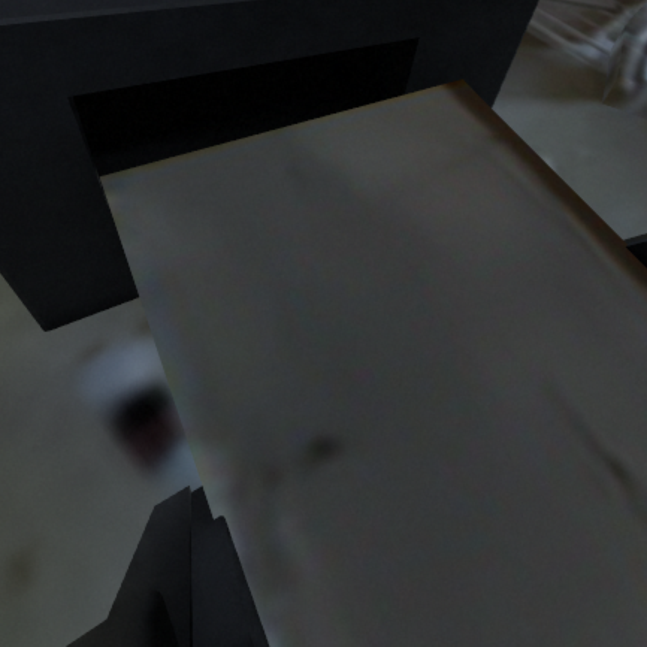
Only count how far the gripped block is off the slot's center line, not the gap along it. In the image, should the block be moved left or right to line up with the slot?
Left
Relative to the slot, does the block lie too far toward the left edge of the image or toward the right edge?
It lies too far toward the right edge.
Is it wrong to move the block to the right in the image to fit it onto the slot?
Yes
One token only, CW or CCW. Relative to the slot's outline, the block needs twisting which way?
CW
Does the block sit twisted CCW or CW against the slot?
It sits twisted 2° CCW.
